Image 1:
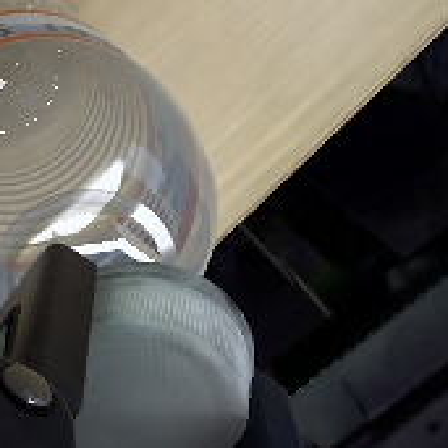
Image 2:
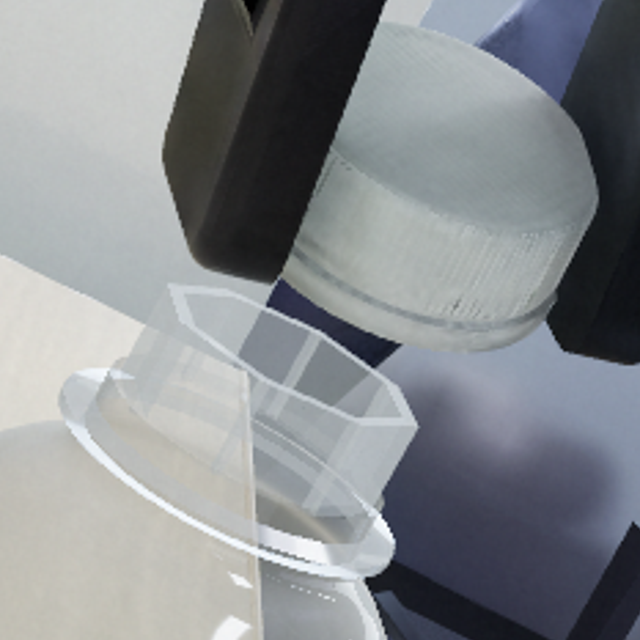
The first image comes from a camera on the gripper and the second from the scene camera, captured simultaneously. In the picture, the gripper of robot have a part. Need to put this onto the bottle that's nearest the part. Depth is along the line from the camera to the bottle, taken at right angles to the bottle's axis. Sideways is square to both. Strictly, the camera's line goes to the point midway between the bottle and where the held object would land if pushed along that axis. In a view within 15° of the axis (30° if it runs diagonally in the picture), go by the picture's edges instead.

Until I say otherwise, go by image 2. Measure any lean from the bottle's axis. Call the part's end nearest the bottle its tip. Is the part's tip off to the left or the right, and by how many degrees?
The right, 2°
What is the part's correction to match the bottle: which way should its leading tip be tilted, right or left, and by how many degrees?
Left, 2 degrees
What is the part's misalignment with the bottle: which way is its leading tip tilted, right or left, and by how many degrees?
Right, 2 degrees
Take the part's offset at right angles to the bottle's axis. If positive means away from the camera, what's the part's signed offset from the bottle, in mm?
+3 mm
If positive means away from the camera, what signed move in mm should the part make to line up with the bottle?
-3 mm
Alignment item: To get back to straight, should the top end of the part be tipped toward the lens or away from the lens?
The top end should be tipped 22° away from the lens.
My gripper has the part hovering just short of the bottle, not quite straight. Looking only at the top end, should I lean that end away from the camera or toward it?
Away from the camera.
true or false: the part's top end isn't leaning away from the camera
true
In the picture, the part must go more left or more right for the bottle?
More left
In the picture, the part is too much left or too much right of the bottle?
Too much right
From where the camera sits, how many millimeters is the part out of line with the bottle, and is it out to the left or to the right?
2 mm, to the right
